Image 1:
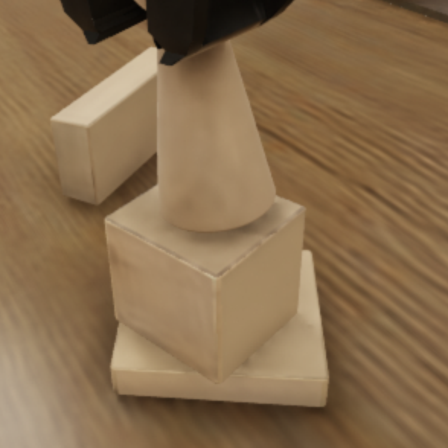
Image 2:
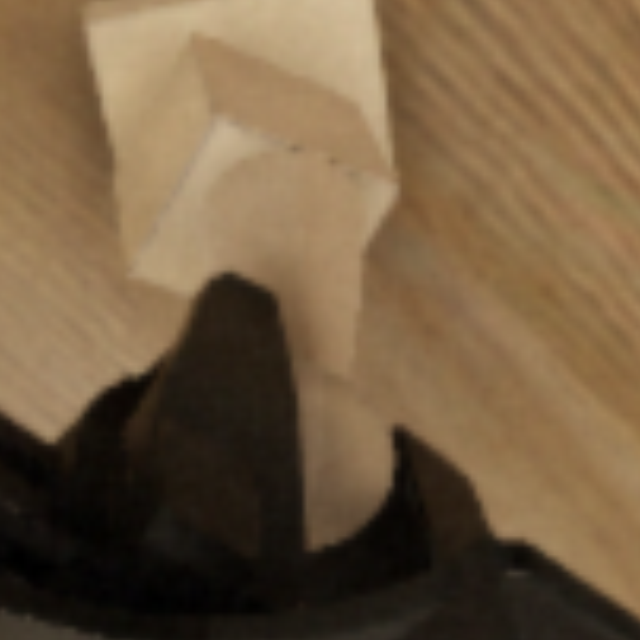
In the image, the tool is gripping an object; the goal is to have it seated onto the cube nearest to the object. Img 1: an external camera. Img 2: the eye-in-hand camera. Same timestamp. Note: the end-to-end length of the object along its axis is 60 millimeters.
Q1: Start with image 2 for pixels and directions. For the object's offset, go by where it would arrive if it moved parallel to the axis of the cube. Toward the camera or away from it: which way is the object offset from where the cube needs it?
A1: Toward
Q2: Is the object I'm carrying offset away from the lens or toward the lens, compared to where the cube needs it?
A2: It's offset toward the lens.
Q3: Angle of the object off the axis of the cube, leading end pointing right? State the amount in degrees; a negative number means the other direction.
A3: 6
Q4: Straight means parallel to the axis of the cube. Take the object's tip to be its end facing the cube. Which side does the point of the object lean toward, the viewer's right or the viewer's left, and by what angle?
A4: The viewer's right, 6°
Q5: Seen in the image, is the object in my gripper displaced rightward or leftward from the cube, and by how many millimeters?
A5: Rightward, 2.9 mm
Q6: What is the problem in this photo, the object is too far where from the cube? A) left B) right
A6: B
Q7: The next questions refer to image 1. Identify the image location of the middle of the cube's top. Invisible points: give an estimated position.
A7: x=202, y=212
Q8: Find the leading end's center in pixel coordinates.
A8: x=215, y=199
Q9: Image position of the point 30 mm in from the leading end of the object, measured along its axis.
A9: x=195, y=66
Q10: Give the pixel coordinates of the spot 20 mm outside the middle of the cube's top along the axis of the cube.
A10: x=200, y=127
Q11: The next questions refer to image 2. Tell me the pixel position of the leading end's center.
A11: x=281, y=223
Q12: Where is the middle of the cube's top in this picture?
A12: x=264, y=234
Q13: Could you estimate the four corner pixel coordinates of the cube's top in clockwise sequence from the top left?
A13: x=216, y=111, x=404, y=190, x=305, y=343, x=123, y=277
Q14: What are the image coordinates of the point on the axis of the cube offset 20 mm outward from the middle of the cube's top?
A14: x=286, y=313
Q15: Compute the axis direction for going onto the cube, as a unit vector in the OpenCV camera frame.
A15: [-0.02, -0.49, 0.87]
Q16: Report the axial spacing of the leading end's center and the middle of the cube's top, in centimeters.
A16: 0.17 cm
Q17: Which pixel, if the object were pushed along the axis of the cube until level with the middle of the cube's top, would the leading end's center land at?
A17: x=279, y=217
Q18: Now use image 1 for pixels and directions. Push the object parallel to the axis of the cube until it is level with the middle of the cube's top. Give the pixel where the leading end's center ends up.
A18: x=216, y=206
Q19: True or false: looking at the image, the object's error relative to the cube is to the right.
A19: True
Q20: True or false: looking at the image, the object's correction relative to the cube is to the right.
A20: False
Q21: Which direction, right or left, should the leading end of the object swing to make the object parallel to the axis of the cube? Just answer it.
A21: left
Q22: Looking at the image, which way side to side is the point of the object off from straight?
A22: Right
